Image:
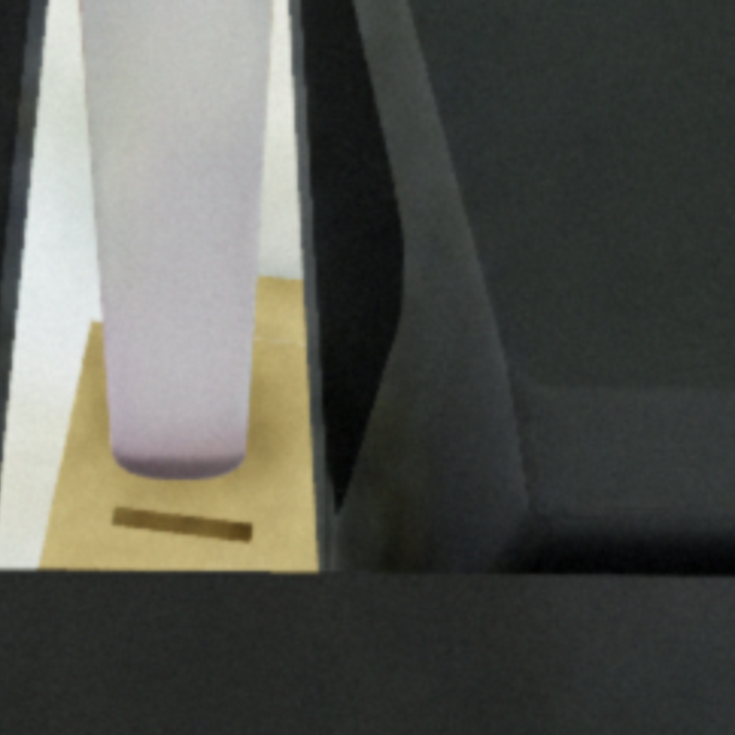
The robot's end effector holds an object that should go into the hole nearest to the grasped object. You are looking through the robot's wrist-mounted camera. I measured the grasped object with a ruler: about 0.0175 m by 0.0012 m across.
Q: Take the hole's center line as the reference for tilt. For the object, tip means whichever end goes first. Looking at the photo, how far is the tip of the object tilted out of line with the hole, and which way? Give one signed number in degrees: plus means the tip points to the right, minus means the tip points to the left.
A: -7°
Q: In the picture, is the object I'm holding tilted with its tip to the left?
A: Yes
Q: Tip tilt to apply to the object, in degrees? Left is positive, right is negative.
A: -7°
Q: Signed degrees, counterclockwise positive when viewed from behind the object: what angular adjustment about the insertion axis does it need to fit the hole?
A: -8
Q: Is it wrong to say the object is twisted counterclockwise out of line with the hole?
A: No
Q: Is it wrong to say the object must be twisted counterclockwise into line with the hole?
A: Yes
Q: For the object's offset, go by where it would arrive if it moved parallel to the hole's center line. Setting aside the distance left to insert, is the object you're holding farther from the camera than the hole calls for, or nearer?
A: Farther
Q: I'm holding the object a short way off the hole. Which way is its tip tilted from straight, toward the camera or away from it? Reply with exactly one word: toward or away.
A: toward
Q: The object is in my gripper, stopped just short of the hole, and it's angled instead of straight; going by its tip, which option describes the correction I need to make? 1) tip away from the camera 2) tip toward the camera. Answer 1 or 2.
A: 1
